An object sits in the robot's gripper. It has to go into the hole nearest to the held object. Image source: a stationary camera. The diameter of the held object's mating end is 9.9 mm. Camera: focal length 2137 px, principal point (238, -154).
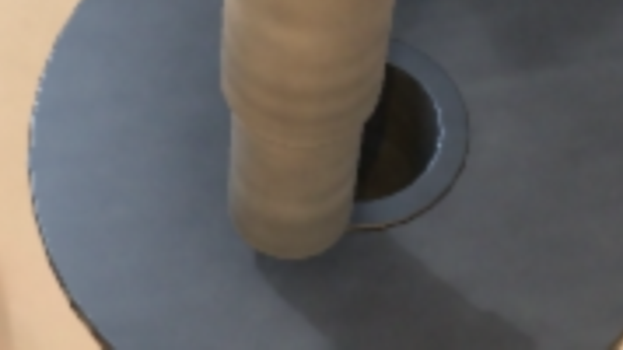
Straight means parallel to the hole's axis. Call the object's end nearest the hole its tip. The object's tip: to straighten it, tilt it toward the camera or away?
Away, by 3°.
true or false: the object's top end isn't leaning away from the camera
false
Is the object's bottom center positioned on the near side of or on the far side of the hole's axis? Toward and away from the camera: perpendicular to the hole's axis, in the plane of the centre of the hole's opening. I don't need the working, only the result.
Near side
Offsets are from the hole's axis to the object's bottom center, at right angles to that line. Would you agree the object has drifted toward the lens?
Yes
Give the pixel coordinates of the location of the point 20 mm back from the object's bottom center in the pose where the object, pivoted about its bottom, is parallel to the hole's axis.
(283, 80)
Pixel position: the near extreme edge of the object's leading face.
(289, 265)
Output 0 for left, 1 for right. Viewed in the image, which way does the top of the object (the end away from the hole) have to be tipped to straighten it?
0
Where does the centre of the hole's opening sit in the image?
(356, 127)
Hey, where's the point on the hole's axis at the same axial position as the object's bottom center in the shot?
(356, 118)
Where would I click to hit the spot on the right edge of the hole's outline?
(439, 126)
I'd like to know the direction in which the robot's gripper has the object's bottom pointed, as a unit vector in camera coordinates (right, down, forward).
[-0.03, 0.65, 0.76]
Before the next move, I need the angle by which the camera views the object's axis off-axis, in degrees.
31°
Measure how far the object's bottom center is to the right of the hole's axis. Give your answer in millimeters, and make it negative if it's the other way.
-6
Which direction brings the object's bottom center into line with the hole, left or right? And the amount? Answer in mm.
Right, 6 mm
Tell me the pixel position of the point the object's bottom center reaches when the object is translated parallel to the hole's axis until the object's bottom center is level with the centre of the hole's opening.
(289, 219)
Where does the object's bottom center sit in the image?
(289, 210)
